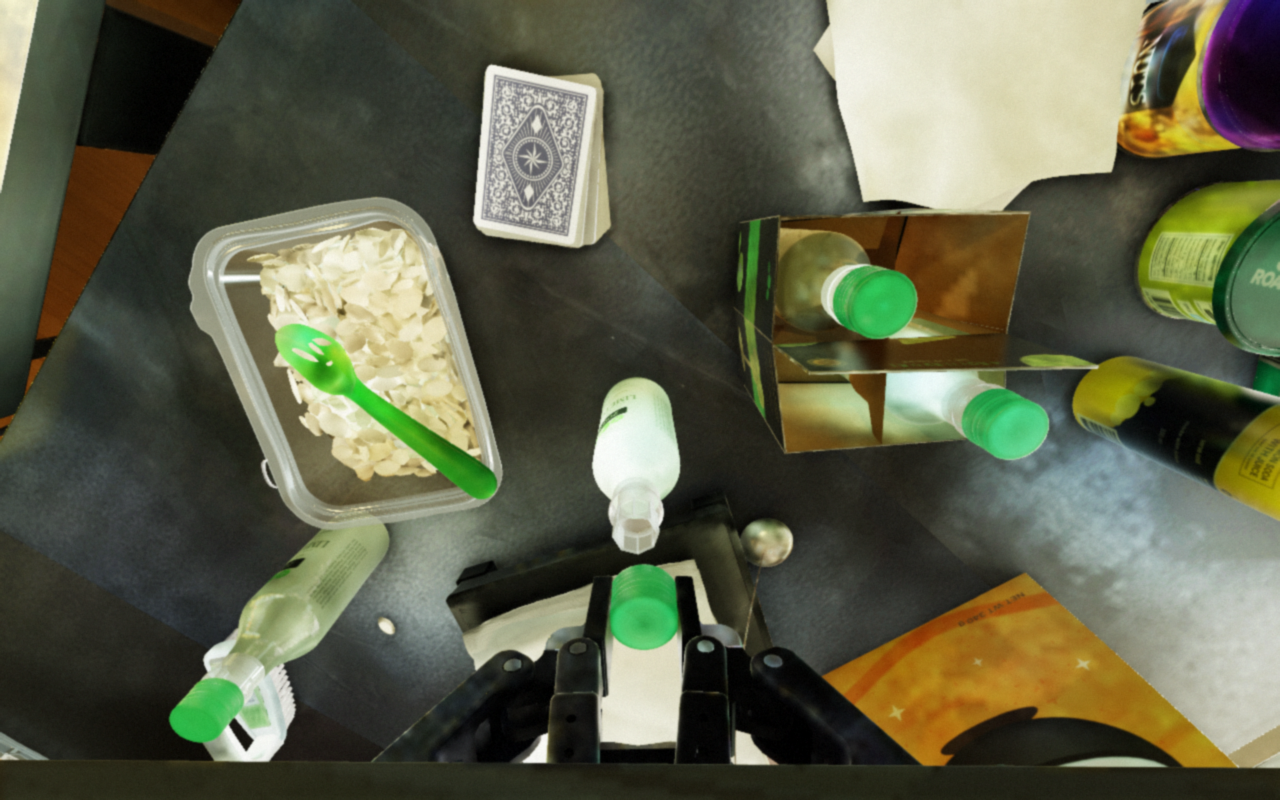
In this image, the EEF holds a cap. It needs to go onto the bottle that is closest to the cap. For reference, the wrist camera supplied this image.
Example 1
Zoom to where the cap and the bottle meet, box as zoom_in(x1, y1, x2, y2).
zoom_in(570, 470, 750, 650)
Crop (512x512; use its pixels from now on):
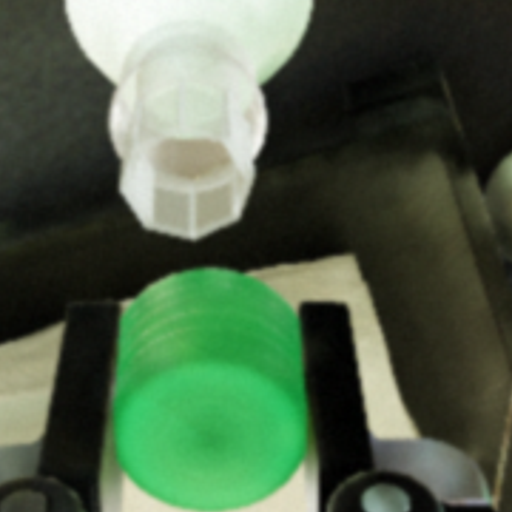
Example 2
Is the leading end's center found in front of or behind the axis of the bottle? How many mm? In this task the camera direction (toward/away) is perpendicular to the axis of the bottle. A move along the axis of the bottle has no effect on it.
Behind, 5.5 mm
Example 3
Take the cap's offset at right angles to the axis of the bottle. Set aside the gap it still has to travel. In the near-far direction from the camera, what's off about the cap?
It's too far from the camera.
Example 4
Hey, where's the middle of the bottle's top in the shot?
(187, 182)
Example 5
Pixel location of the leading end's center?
(210, 340)
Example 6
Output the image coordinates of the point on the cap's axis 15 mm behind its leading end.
(209, 421)
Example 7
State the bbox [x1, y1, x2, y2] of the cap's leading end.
[116, 261, 303, 416]
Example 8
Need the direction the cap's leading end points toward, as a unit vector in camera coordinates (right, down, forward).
[0.01, -0.33, 0.95]
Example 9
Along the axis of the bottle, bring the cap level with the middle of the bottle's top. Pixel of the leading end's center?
(208, 214)
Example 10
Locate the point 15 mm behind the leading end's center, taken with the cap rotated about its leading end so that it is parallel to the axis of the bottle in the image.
(211, 420)
